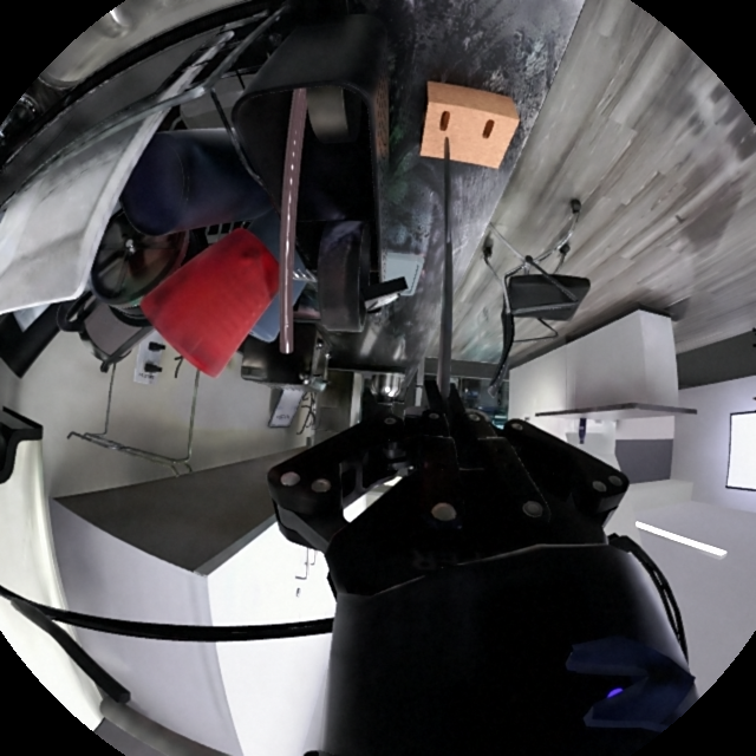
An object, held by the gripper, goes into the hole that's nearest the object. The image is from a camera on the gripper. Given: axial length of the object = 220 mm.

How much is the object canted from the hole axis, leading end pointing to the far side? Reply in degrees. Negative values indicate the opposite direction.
0
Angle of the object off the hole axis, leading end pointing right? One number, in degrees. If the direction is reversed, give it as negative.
0
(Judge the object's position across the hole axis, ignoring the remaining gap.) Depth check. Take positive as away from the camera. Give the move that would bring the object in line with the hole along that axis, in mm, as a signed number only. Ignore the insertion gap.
+2.0
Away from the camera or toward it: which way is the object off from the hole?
toward
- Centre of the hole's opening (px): (444, 121)
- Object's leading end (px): (446, 139)
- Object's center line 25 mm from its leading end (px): (446, 159)
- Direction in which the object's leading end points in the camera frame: [0.09, -0.99, 0.13]
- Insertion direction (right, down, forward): [0.09, -0.99, 0.14]
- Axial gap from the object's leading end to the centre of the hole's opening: 29.1 mm
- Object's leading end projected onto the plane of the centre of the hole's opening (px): (444, 119)
